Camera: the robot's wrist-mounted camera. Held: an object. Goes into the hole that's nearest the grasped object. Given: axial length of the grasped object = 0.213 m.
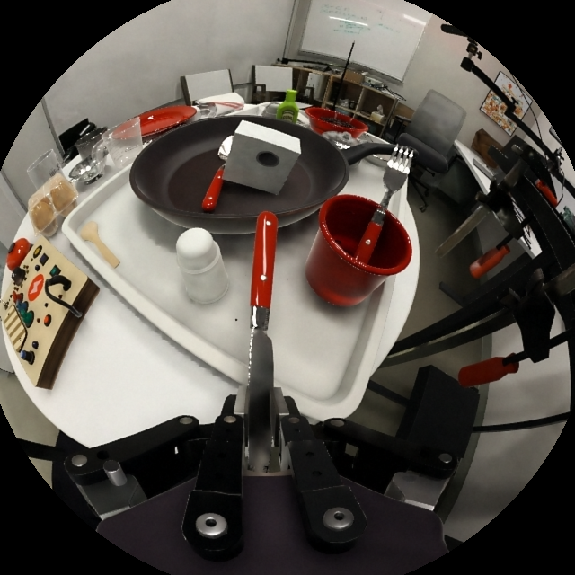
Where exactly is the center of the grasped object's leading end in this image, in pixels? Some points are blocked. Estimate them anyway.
(268, 213)

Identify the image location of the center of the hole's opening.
(267, 159)

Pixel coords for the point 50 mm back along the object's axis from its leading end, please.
(263, 260)

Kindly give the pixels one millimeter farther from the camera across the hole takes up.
0.7

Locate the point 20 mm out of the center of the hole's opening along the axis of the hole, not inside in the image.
(266, 166)

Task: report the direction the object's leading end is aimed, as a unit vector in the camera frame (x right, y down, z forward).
[0.01, -0.90, 0.44]

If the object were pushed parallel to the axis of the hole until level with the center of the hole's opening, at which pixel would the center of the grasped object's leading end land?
(274, 158)

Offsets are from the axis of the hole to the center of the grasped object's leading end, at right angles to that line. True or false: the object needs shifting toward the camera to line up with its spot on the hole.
False

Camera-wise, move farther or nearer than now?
Farther

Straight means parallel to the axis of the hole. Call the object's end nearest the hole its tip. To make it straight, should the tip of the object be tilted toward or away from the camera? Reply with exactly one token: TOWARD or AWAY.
AWAY
